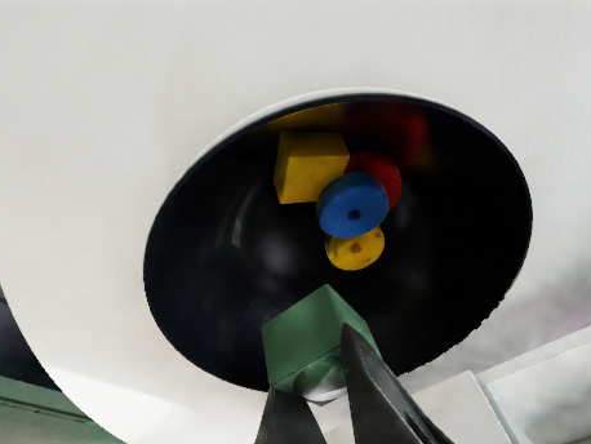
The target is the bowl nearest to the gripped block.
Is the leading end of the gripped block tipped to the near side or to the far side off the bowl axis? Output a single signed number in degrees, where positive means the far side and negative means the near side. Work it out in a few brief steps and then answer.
If it were straight, the gripped block would be seen about 50° from end-on
It's seen about 52° from end-on
Its tail end leans 52 - 50 = 2° to the far side, so its leading end points to the near side
Answer: -2
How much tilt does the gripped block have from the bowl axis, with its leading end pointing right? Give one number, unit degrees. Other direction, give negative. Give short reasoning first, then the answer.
Leading end at (315, 323)
30 mm back along its center line: (332, 378)
If it were straight, that would be at (325, 379)
The difference has a component of 6.3 px right
At about 2.43 px/mm, that's 6.3 / 2.43 = 2.6 mm
Its tail end leans asin(2.6 / 30) = 5° that way, so its leading end points left
Answer: -5
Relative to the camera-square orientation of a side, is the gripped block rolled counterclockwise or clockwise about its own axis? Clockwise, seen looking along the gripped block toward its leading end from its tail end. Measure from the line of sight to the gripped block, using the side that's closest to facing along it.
counterclockwise
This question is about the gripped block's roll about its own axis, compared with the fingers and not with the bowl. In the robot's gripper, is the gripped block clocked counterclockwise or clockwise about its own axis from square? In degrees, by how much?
clockwise, 10 degrees
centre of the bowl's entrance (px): (344, 308)
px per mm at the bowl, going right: 2.1
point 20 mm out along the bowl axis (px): (353, 342)
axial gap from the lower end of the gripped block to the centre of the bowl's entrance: 3.8 mm
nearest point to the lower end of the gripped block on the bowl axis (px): (346, 314)
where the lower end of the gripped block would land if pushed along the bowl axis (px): (314, 317)
